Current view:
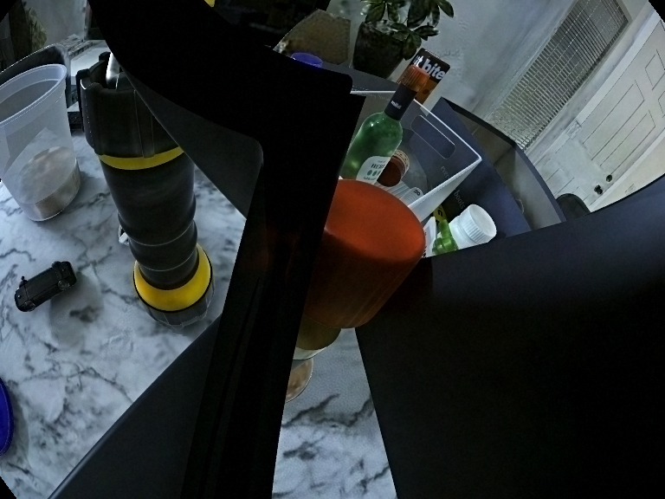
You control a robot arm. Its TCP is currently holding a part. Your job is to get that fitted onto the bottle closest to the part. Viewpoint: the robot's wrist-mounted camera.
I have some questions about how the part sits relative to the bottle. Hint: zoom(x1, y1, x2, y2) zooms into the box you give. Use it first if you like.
zoom(200, 190, 440, 430)
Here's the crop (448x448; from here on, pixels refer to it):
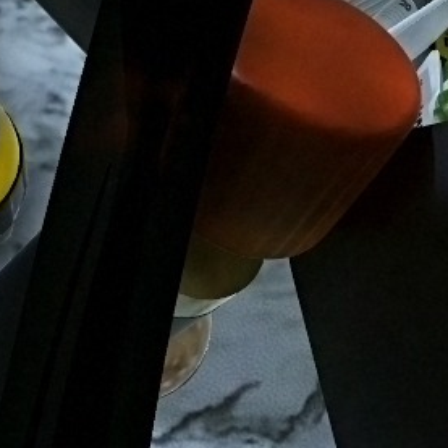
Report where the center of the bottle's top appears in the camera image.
(204, 235)
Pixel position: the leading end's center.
(251, 176)
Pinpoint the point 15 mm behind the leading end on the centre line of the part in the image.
(298, 93)
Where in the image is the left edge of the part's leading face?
(157, 160)
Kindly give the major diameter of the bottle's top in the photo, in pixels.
132
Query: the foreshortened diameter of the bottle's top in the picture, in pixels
118
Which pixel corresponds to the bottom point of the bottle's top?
(202, 300)
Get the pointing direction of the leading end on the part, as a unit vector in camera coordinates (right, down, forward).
[-0.33, 0.67, 0.67]
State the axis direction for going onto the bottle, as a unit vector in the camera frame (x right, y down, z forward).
[-0.35, 0.53, 0.77]
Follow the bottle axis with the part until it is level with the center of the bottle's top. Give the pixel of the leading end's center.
(208, 227)
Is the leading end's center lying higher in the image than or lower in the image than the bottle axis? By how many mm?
1.5 mm higher
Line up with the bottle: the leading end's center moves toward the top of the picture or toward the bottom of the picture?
Down
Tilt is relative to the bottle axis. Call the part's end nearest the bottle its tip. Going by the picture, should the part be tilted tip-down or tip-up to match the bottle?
tip-up
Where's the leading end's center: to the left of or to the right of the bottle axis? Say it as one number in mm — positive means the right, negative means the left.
0.5
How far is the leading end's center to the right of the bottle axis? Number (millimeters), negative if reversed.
0.5
